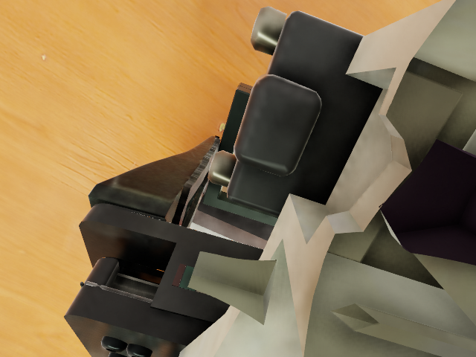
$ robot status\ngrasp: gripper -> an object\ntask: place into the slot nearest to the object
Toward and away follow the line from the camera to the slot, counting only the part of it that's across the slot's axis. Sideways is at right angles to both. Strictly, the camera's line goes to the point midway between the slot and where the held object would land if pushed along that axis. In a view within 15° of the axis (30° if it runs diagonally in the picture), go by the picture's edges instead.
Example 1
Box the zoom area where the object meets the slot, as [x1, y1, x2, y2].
[150, 130, 330, 310]
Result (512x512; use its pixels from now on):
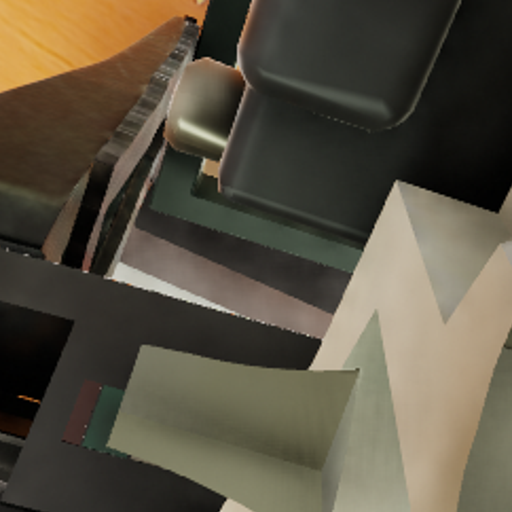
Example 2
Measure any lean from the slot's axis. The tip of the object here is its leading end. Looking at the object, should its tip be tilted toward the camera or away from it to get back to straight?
away
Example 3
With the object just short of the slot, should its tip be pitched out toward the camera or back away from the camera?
Back away from the camera
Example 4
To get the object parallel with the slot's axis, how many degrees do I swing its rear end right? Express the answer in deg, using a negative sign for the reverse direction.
12
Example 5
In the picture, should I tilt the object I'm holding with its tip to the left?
Yes
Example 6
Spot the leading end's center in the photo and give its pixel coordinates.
[308, 239]
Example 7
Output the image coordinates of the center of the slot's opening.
[287, 265]
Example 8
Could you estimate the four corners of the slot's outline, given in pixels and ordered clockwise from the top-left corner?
[153, 176], [424, 299], [422, 354], [133, 226]
